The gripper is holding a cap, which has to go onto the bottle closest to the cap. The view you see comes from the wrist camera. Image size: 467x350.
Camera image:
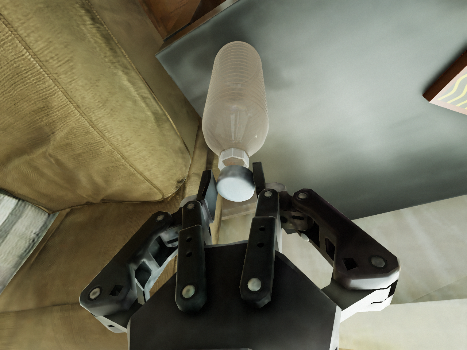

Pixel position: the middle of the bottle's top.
(233, 166)

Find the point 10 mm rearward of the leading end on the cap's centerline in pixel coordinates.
(235, 187)

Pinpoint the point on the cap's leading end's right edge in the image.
(255, 180)

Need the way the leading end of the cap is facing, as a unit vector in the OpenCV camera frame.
[0.19, -0.70, 0.69]

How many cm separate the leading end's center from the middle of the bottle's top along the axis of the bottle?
0.5 cm

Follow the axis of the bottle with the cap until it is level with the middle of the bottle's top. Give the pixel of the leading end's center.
(237, 173)

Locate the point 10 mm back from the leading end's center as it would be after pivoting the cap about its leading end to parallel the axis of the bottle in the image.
(237, 187)

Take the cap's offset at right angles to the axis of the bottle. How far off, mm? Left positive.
-3 mm

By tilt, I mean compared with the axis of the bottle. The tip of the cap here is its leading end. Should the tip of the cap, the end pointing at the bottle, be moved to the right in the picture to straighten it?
No

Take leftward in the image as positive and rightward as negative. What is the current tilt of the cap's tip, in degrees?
-9.5°

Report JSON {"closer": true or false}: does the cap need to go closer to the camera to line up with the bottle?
{"closer": true}
